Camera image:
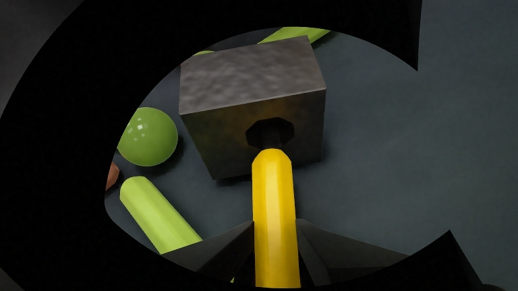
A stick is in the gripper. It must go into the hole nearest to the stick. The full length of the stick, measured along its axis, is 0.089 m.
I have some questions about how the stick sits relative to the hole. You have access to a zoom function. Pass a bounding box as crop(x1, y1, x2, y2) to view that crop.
crop(190, 71, 410, 291)
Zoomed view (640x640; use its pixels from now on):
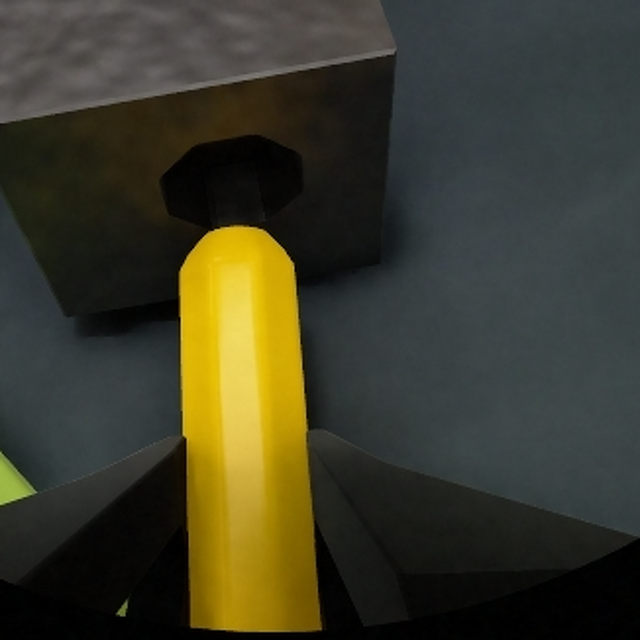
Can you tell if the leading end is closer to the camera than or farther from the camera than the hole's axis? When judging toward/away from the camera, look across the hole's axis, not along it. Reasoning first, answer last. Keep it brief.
Leading end at (236, 238), hole at (232, 185)
Gap along the axis ≈ 4.2 mm
Pushed straight in, it lands at (232, 218)
Its miss has a component of 32.1 px farther from the camera
Scale that way ≈ 3.77 px/mm
Offset = 32.1 / 3.77 = 8.5 mm
Answer: Farther
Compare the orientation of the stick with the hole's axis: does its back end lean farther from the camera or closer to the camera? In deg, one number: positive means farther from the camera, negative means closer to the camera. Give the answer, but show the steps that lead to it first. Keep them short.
If it were straight, the stick would be seen about 55° from end-on
It's seen about 67° from end-on
Its back end leans 67 - 55 = 12° farther from the camera, so its leading end points closer to the camera
Answer: 12
